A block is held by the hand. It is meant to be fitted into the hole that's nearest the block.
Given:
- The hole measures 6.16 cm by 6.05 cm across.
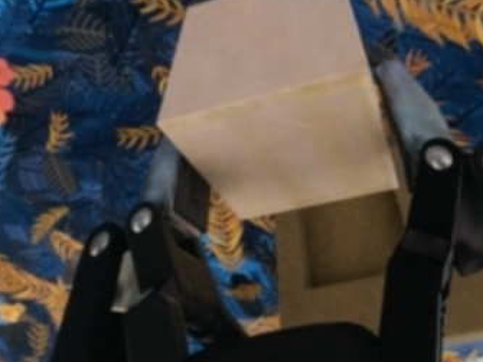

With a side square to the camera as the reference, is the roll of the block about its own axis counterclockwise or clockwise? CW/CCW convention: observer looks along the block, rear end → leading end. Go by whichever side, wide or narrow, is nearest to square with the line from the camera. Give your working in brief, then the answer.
Across its leading end, its midline runs from (243, 156) to (380, 123)
Square to the camera, that would run from (245, 171) to (373, 109)
So it's rolled about 15° clockwise
=> Clockwise
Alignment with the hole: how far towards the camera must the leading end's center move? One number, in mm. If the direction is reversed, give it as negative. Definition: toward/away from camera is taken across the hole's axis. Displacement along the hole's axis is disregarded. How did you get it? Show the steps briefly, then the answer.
Leading end at (309, 140), hole at (349, 224)
Gap along the axis ≈ 94.3 mm
Pushed straight in, it lands at (353, 233)
Its miss has a component of 10.0 px towards the camera
Scale that way ≈ 1.69 px/mm
Offset = 10.0 / 1.69 = 5.9 mm
=> -5.9
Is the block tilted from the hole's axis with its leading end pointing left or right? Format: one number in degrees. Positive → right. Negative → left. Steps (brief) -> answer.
Leading end at (309, 140)
50 mm back along its center line: (268, 53)
If it were straight, that would be at (269, 54)
The difference has a component of 0.7 px left
At about 3.02 px/mm, that's 0.7 / 3.02 = 0.2 mm
Its rear end leans asin(0.2 / 50) = 0° that way
=> 0
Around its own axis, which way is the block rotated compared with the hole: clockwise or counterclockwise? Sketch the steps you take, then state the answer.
Across its leading end, its midline runs from (243, 156) to (380, 123)
Matched to the hole, that would run from (243, 157) to (379, 122)
So it's rolled about 2° clockwise
=> Clockwise
